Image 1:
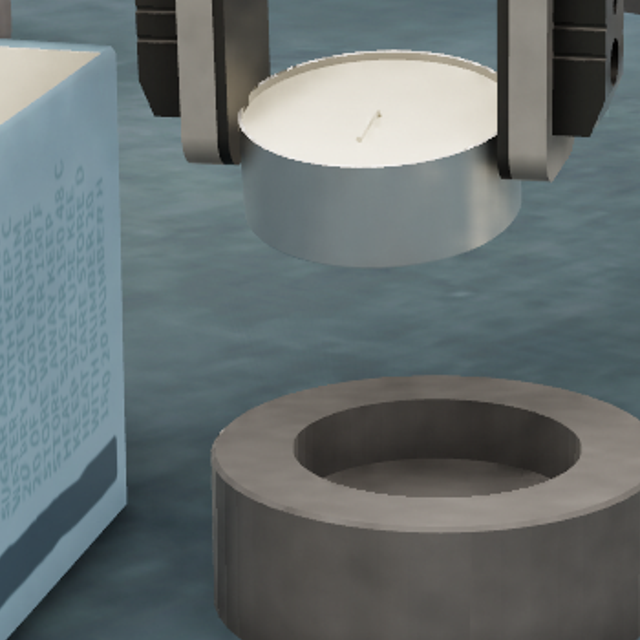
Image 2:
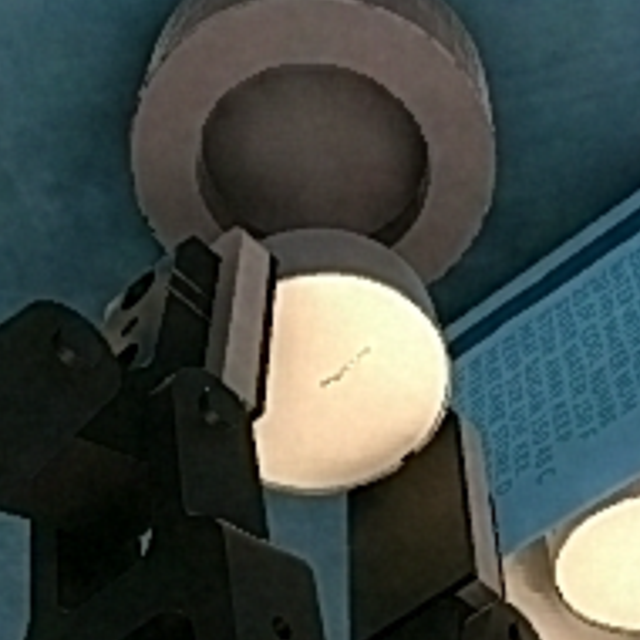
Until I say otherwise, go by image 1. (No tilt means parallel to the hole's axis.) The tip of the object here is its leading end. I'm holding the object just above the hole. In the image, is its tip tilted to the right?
Yes
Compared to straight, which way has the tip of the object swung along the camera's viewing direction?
Away from the camera
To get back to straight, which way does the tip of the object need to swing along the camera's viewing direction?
Toward the camera
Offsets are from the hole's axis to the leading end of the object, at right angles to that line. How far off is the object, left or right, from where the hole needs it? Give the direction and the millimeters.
7 mm left
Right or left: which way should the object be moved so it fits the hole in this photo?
right
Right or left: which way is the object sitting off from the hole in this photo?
left
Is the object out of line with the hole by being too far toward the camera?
No
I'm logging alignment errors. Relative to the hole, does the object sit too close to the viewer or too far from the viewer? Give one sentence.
It sits too far from the viewer.
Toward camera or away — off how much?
9 mm away from the camera.
